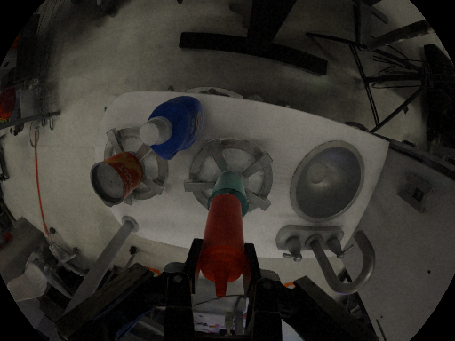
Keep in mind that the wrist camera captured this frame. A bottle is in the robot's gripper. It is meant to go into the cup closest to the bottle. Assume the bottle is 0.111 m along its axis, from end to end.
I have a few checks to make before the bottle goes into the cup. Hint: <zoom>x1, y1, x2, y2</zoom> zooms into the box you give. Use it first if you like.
<zoom>120, 140, 320, 340</zoom>
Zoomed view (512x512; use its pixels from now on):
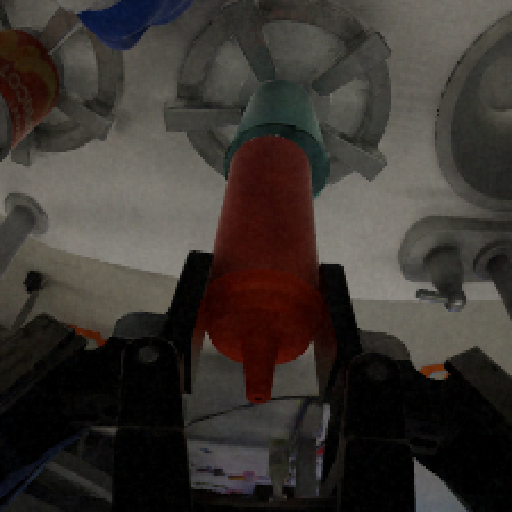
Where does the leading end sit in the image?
[270, 170]
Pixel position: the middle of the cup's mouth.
[276, 170]
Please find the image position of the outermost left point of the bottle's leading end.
[230, 167]
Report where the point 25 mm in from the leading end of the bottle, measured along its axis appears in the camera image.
[268, 202]
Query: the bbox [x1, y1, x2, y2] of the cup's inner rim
[225, 125, 327, 209]
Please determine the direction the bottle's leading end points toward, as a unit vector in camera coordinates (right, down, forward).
[0.02, -0.31, 0.95]
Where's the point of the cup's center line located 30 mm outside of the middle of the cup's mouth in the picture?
[273, 210]
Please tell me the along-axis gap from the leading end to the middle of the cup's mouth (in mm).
8.5
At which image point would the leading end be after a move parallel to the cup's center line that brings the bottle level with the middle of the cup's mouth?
[271, 159]
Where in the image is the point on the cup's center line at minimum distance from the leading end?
[275, 180]
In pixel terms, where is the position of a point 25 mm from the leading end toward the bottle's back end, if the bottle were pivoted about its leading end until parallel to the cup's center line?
[267, 204]
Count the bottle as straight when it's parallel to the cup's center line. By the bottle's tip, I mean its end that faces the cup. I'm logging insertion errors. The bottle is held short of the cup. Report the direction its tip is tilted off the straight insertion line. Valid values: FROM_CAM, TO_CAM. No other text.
FROM_CAM
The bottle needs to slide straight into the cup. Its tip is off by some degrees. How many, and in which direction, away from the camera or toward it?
3 degrees, away from the camera.
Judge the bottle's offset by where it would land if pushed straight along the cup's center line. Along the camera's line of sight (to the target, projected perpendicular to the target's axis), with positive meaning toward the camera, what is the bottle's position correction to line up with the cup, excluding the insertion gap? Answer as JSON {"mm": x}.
{"mm": -5.4}
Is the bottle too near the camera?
Yes
